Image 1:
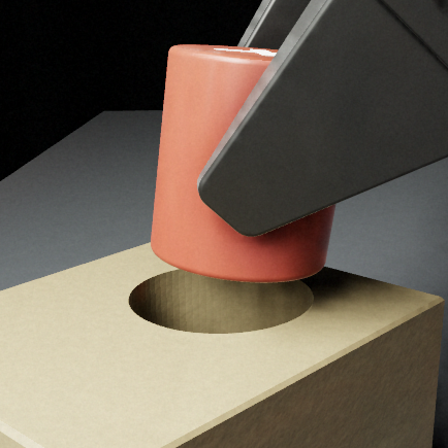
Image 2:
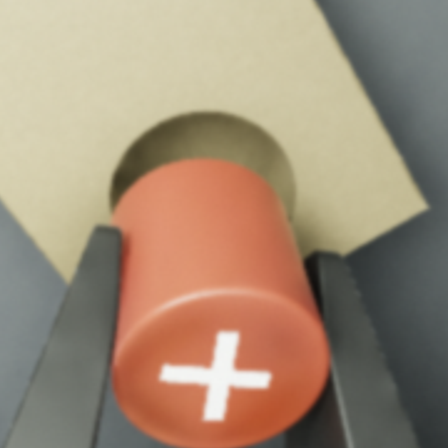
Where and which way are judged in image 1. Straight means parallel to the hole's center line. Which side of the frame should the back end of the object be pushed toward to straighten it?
Left
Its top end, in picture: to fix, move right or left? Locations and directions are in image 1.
left
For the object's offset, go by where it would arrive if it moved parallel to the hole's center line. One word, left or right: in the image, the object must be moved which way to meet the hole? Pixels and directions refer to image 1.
left
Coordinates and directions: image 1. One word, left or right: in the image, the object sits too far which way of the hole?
right
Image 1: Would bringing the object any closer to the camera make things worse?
Yes
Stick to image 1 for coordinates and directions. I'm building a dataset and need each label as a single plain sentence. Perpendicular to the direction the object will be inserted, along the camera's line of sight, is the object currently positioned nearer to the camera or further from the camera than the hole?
It is positioned nearer to the camera.
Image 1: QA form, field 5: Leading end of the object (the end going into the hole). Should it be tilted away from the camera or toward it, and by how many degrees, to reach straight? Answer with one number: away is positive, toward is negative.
2°
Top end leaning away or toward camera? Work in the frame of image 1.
away
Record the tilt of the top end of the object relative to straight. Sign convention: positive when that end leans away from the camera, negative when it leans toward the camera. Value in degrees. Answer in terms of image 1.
2°
